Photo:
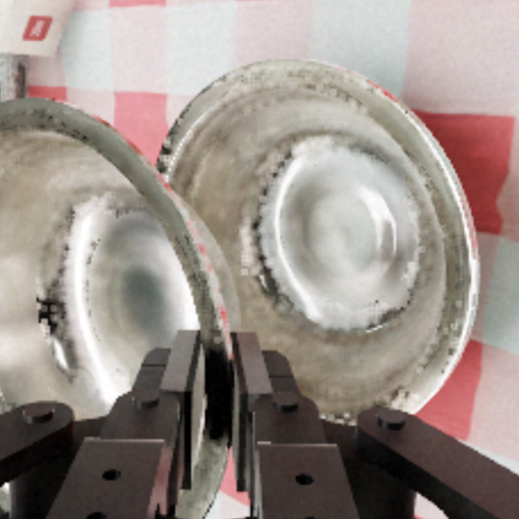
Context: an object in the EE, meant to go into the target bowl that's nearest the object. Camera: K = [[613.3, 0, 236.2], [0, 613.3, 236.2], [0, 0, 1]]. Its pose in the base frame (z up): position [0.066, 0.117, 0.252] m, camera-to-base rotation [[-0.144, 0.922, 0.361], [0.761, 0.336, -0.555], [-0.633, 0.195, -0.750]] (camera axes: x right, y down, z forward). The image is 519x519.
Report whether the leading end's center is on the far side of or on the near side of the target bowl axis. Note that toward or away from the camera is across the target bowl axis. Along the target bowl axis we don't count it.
far side

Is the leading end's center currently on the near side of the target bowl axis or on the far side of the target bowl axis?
far side

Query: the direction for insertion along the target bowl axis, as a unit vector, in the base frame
[0.00, 0.00, -1.00]

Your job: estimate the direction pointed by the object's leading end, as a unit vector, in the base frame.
[0.08, -0.05, -1.00]

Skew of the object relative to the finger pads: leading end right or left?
right

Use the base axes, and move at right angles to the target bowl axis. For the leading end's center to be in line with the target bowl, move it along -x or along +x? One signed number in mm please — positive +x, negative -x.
-19

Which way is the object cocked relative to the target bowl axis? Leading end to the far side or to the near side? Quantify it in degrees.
far side, 5°
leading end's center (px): [147, 303]
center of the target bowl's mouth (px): [281, 256]
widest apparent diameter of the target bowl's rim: 347 px
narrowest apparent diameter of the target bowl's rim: 278 px
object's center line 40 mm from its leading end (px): [50, 335]
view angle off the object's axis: 46°
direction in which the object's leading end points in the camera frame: [0.58, -0.14, 0.80]
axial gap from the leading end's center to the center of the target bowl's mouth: 36 mm
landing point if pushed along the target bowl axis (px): [217, 277]
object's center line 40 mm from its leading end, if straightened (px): [45, 341]
